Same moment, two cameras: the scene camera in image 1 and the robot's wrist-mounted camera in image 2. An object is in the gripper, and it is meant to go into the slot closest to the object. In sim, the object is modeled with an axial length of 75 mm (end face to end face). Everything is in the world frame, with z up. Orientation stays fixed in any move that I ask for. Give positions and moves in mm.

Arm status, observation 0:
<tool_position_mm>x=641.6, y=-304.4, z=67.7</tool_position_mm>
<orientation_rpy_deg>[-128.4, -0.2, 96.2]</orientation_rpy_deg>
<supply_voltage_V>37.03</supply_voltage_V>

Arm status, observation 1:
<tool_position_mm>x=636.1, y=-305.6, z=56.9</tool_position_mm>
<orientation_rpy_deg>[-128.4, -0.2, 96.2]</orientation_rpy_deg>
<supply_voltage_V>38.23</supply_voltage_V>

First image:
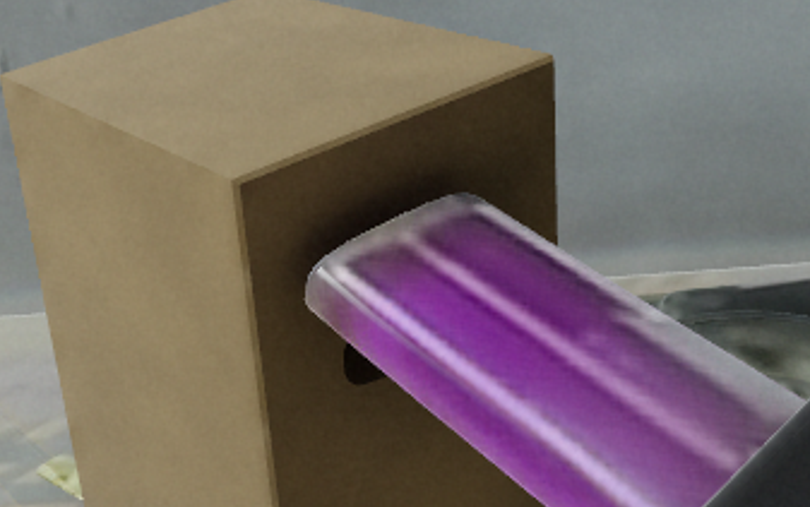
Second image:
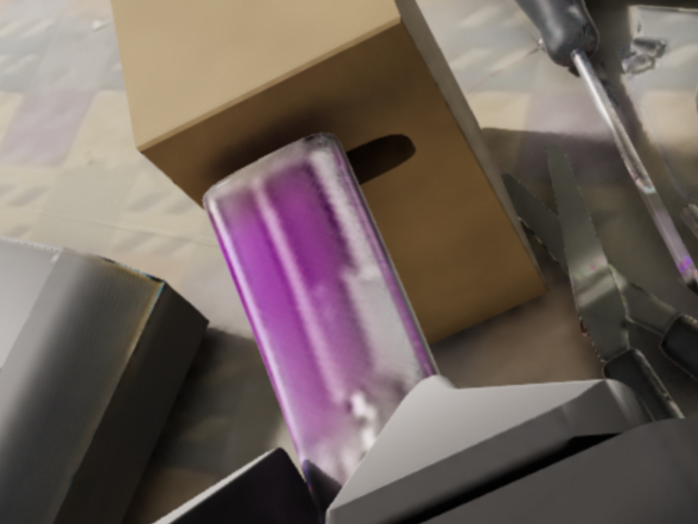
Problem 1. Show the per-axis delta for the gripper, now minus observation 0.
x=-5.5, y=-1.2, z=-10.8
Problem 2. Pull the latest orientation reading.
[-128.4, -0.2, 96.2]
